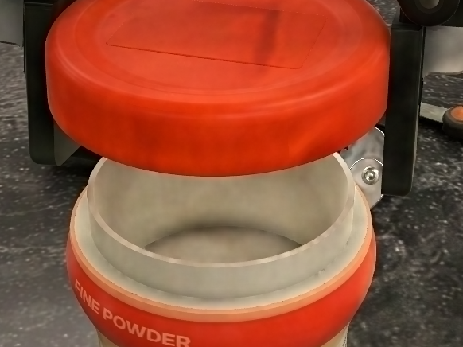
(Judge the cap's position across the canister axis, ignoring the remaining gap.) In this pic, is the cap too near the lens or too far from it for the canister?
Too near
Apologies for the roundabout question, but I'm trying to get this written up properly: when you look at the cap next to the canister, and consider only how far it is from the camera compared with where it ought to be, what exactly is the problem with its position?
It's too close to the camera
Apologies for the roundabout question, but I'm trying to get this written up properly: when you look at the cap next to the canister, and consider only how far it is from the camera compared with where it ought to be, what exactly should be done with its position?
Move it farther from the camera
